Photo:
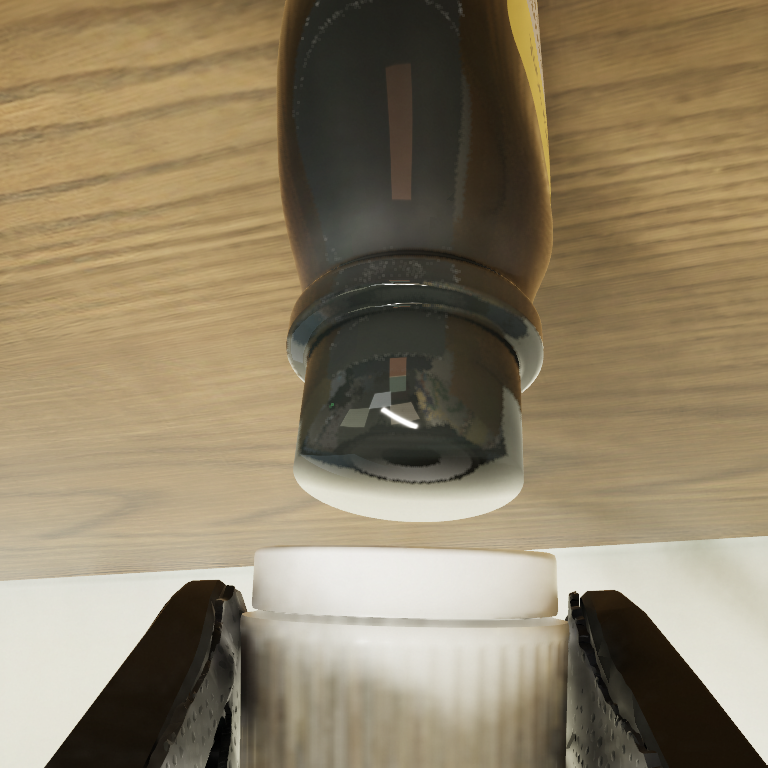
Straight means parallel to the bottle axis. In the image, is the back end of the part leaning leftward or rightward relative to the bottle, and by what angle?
Rightward, 2°
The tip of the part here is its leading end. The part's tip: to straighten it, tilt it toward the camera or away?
Away, by 17°.
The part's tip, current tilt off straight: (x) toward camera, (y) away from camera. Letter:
x
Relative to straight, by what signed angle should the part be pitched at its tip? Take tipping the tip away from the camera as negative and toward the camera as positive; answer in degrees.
-17°
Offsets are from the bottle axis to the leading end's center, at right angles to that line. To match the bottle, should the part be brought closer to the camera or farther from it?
Farther
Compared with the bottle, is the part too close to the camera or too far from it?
Too close
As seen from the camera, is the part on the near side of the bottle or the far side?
near
